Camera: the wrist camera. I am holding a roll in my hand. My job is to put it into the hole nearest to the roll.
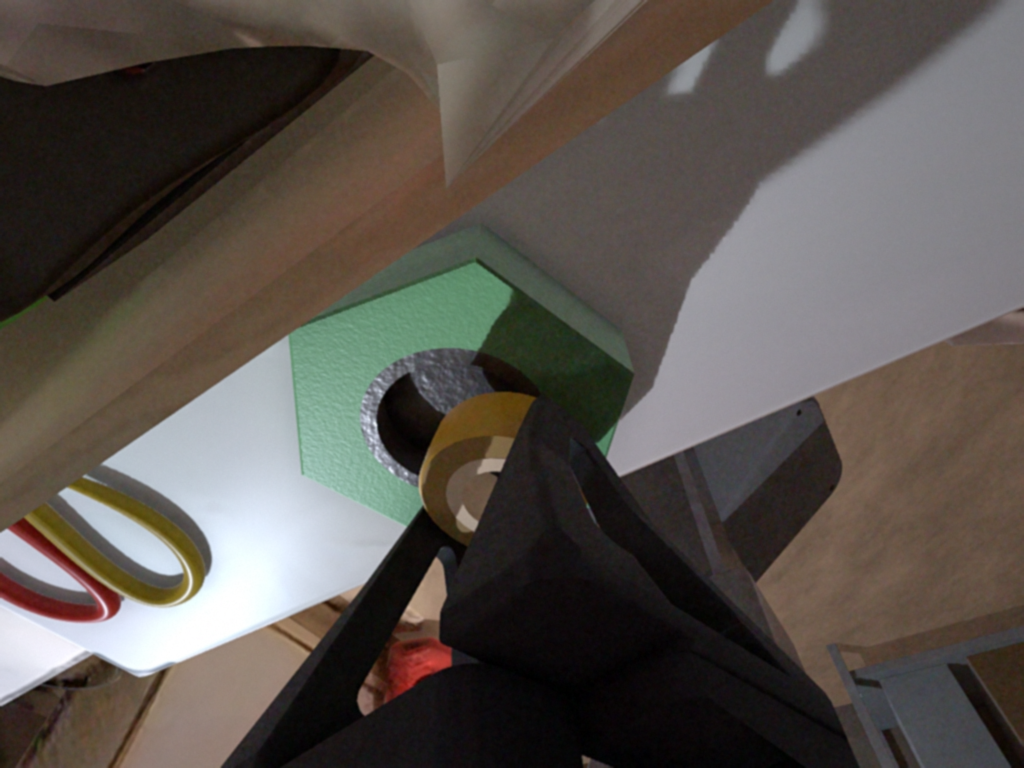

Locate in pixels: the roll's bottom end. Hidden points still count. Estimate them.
(511,453)
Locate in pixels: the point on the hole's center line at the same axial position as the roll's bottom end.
(453,442)
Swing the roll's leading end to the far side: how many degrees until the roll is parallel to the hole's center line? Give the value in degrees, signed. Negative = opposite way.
-1.7
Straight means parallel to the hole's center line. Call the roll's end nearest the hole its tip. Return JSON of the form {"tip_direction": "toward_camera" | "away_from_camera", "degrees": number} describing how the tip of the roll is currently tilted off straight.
{"tip_direction": "away_from_camera", "degrees": 1.7}
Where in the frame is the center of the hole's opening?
(455,429)
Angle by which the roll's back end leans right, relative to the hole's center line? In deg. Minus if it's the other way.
-7.7
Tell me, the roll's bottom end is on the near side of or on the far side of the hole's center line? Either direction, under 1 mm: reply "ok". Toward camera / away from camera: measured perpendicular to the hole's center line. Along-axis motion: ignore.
far side
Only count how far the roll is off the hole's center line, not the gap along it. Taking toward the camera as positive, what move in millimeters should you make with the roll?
2.6 mm
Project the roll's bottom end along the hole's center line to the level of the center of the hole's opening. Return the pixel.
(511,440)
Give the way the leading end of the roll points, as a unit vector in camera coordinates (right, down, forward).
[0.14, -0.54, 0.83]
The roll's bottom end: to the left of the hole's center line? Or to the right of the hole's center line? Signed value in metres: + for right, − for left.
0.0161
